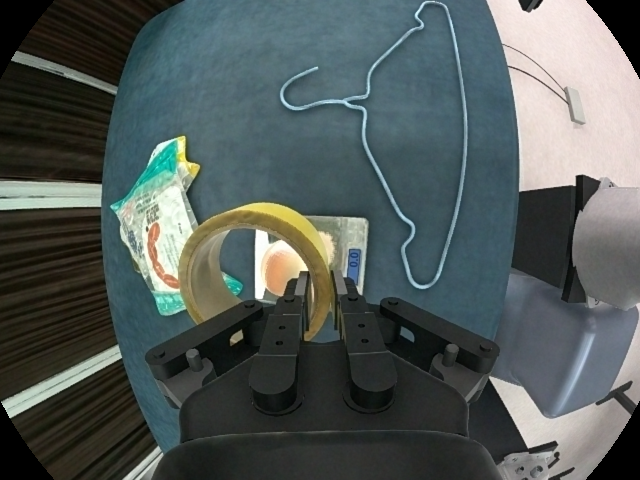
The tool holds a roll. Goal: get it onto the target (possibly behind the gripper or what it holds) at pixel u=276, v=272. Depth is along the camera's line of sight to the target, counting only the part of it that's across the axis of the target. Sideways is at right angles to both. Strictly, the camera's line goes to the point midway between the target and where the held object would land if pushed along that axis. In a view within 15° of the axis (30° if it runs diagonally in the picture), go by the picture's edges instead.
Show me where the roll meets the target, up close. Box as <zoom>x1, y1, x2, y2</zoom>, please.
<zoom>160, 170, 350, 360</zoom>
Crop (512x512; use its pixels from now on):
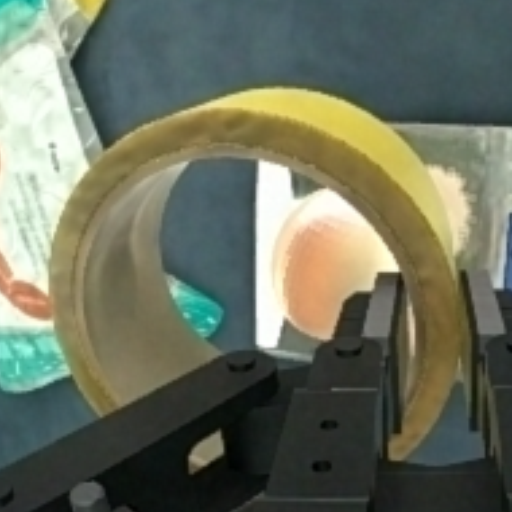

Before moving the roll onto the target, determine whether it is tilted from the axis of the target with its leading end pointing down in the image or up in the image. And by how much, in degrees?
up, 12 degrees

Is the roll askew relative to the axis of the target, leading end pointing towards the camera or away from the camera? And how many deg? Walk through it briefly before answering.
Leading end at (284, 257)
50 mm back along its center line: (240, 327)
If it were straight, that would be at (196, 300)
The difference has a component of 21.5 px towards the camera
At about 3.43 px/mm, that's 21.5 / 3.43 = 6.3 mm
Its rear end leans asin(6.3 / 50) = 7° that way, so its leading end points away from the camera
=> away, 7 degrees

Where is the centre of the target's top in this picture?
(314, 276)

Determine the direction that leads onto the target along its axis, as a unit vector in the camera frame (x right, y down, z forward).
[0.21, -0.11, 0.97]

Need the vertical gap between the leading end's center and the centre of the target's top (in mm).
22.8 mm

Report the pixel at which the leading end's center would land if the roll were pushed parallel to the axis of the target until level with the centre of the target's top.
(312, 243)

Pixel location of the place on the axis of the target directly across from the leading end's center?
(286, 293)
